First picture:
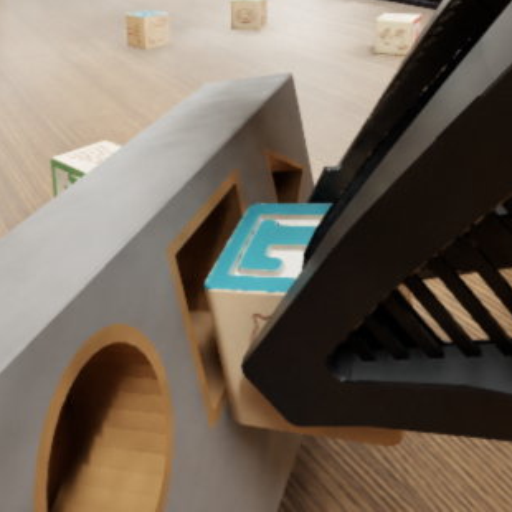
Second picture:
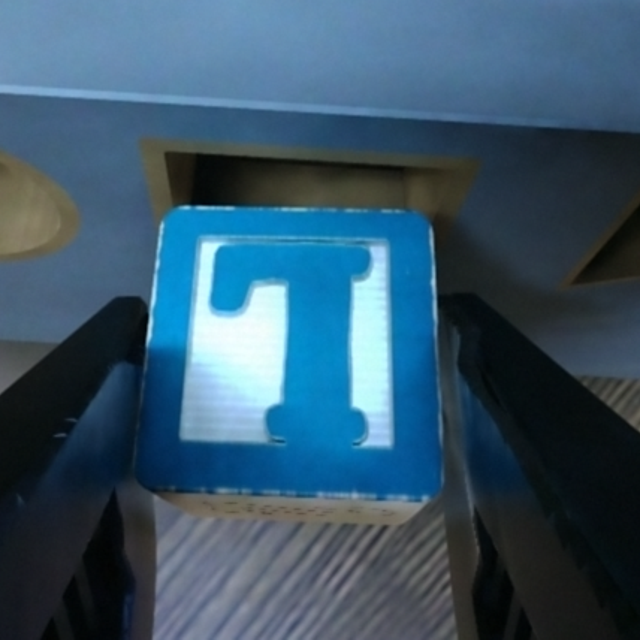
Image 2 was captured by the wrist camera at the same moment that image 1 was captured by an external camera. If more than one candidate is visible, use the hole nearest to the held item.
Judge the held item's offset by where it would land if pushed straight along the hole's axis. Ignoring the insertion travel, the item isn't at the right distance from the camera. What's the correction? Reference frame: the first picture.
Bring it closer to the camera.
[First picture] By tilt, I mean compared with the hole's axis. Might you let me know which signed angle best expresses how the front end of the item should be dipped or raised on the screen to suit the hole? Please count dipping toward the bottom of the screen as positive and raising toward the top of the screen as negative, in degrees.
+2.4°
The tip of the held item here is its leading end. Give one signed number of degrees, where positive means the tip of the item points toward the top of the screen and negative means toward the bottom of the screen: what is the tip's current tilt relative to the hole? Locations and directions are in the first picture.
2.4
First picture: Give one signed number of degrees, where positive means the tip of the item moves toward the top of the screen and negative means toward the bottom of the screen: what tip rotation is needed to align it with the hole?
-2.4
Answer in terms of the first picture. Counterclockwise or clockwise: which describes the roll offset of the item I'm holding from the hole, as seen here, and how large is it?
Counterclockwise, 4.6°.
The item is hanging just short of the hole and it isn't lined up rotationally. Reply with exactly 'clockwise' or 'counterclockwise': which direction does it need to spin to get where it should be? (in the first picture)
clockwise
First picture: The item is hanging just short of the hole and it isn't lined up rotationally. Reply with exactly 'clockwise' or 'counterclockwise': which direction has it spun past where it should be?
counterclockwise
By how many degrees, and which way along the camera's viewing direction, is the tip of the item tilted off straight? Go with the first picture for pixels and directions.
2.4° toward the camera
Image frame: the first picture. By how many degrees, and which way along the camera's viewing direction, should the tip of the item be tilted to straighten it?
2.4° away from the camera
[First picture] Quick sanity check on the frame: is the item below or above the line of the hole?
Below
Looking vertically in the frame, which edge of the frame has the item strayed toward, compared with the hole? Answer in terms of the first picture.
The bottom edge
